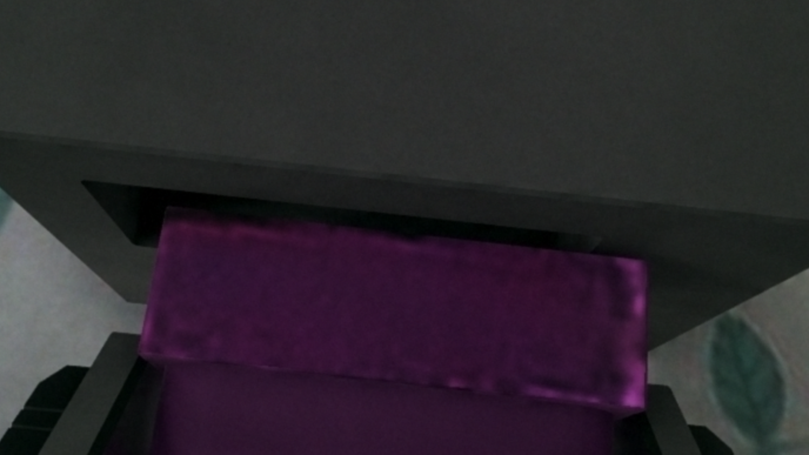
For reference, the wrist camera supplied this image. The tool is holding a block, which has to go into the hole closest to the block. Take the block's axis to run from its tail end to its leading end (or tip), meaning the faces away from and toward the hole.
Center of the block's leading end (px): (402, 262)
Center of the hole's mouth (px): (343, 241)
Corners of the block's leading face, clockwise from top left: (164, 204), (651, 260), (594, 308), (195, 263)
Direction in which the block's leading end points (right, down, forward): [0.10, -0.92, 0.37]
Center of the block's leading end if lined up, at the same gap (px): (342, 253)
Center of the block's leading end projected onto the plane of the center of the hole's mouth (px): (403, 250)

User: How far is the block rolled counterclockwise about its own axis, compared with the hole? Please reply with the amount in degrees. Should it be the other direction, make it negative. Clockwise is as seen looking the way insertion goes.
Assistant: -1

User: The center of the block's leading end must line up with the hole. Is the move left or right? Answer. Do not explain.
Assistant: Left

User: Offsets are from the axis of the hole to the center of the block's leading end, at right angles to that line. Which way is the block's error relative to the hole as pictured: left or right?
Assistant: Right

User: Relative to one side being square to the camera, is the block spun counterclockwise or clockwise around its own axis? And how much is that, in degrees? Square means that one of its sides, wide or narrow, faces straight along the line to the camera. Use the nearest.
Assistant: 2° clockwise

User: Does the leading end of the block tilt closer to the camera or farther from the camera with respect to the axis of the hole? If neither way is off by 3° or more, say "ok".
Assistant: ok

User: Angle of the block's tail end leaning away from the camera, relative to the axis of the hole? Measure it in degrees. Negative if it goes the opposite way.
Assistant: -1
